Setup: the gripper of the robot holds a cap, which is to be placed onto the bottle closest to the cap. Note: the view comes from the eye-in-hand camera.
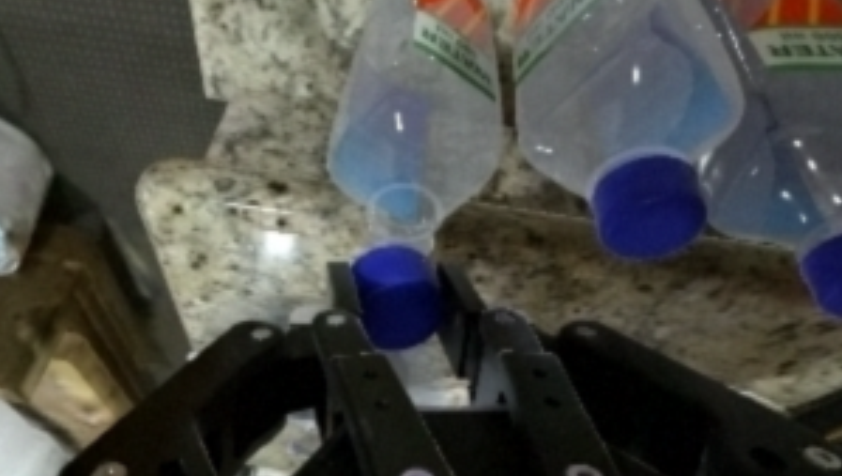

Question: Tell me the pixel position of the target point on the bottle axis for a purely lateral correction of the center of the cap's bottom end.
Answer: (394, 299)
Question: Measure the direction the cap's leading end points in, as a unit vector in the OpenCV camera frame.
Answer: [-0.06, -0.62, 0.78]
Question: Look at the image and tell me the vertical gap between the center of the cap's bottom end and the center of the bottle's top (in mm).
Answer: 26.4
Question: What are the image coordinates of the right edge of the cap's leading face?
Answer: (435, 283)
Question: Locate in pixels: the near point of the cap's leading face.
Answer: (391, 244)
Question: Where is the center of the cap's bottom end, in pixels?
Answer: (390, 283)
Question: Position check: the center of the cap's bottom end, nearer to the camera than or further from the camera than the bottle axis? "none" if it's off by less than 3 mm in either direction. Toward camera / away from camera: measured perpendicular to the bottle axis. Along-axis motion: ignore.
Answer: nearer
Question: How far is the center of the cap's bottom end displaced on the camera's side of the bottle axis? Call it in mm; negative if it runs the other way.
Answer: 9.0
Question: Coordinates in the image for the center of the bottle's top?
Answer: (400, 242)
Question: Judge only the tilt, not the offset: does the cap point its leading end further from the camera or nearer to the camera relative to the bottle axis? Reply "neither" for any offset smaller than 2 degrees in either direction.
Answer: further
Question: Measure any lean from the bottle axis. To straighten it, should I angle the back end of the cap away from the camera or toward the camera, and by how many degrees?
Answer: Away from the camera, 17 degrees
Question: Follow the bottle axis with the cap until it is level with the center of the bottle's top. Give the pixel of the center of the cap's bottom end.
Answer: (396, 225)
